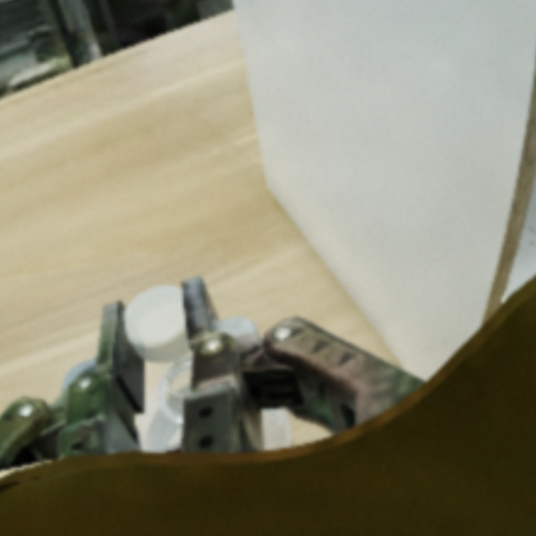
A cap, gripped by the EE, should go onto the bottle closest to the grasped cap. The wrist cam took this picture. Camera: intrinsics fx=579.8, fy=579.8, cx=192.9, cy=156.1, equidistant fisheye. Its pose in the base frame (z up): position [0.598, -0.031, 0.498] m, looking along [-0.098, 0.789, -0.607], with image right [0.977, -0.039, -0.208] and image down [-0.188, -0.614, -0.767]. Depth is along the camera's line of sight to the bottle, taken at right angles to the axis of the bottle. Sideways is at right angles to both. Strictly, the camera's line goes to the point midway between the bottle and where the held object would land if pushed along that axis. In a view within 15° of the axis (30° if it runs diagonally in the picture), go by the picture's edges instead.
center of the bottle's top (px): (189, 375)
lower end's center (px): (167, 332)
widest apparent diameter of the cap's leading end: 74 px
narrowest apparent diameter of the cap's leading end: 56 px
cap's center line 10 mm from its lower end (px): (157, 315)
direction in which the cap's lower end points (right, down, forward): [0.31, 0.76, 0.57]
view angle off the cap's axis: 41°
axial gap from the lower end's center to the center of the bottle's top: 24.3 mm
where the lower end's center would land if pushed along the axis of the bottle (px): (183, 367)
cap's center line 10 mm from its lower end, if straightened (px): (160, 315)
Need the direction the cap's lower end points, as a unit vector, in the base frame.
[0.10, -0.03, -0.99]
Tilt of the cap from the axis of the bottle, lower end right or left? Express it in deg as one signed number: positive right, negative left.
5
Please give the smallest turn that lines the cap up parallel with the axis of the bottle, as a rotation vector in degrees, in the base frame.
[2, 6, 0]
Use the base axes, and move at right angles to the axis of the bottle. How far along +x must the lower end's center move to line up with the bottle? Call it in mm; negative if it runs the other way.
2.0
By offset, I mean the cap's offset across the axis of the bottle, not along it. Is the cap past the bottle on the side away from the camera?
Yes
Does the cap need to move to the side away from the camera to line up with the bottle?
No
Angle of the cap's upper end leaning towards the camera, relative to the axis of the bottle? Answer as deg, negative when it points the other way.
-3
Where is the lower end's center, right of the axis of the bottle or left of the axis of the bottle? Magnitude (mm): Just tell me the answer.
left, 0.7 mm
